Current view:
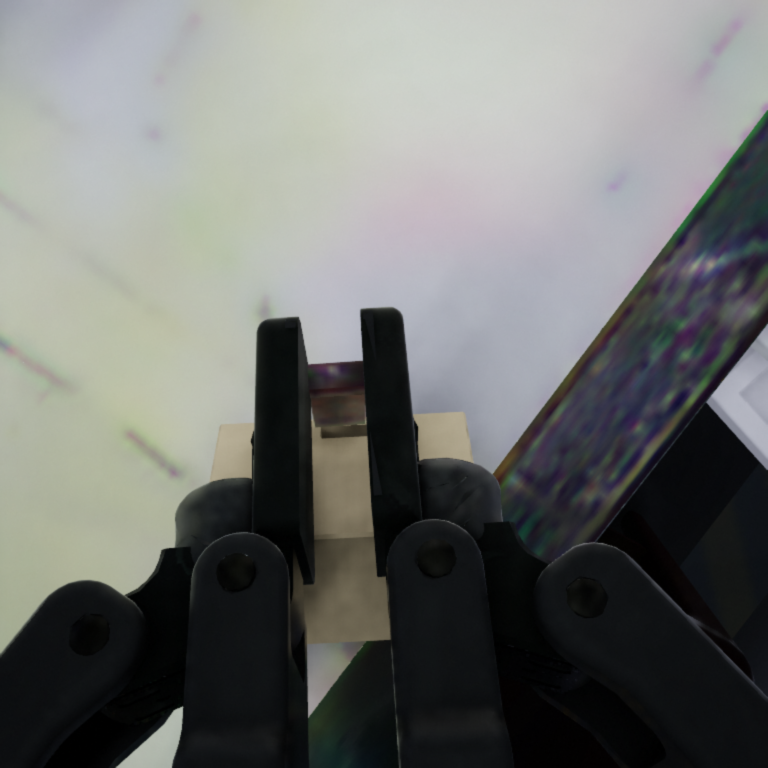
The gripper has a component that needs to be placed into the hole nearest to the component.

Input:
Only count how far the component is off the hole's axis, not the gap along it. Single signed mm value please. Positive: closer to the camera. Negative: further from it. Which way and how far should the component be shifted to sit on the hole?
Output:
-2.1
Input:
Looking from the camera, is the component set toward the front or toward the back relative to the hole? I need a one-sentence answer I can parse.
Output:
It is set toward the front.
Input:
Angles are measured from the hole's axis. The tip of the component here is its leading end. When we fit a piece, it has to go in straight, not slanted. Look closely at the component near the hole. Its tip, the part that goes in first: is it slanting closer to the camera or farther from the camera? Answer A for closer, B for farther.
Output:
B
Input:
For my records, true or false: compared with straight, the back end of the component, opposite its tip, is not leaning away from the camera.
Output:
True
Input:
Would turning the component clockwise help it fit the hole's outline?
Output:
Yes.
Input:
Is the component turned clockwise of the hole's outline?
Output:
No.
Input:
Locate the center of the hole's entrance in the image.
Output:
[349, 431]
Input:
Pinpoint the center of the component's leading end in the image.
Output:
[339, 421]
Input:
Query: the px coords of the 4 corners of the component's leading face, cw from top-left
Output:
[313, 418], [365, 415], [366, 424], [314, 428]
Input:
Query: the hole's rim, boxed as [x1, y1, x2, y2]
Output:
[320, 424, 378, 438]
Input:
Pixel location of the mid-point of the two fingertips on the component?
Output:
[333, 345]
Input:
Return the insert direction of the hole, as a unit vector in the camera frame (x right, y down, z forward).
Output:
[0.04, 0.79, 0.61]
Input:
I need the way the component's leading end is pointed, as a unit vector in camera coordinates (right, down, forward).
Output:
[-0.01, 0.47, 0.88]
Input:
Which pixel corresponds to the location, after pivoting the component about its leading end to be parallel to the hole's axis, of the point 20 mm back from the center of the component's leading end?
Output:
[331, 336]
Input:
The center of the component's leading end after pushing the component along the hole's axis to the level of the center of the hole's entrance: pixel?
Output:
[341, 439]
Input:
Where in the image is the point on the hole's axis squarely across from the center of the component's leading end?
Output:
[347, 414]
